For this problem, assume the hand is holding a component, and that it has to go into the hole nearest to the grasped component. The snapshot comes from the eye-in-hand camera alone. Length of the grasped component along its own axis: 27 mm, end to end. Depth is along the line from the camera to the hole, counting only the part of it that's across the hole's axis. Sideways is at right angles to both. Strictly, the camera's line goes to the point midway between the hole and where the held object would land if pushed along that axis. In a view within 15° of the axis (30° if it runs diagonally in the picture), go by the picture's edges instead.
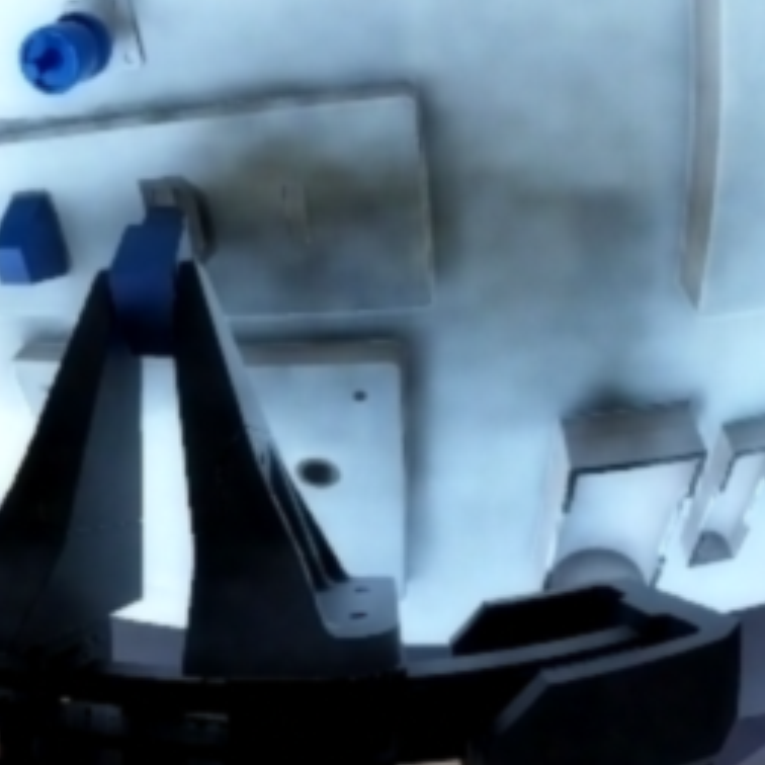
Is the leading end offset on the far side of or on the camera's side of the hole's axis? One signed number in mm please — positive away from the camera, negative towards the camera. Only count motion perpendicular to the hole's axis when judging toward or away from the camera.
-0.3

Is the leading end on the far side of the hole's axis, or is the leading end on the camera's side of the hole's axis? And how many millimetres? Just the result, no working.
0.3 mm to the camera's side

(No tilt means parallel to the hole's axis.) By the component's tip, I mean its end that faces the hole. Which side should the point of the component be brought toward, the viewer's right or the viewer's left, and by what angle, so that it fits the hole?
The viewer's right, 10°

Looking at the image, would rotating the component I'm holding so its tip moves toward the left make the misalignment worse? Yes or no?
Yes

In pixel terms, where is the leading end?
[171, 237]

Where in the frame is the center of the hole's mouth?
[179, 224]

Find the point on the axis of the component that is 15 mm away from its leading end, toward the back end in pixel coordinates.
[159, 279]

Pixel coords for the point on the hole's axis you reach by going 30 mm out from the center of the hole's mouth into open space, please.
[133, 294]

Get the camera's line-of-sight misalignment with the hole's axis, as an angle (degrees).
32

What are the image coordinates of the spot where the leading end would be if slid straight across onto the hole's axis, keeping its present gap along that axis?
[170, 238]

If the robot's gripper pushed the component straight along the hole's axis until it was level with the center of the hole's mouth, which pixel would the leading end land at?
[180, 223]
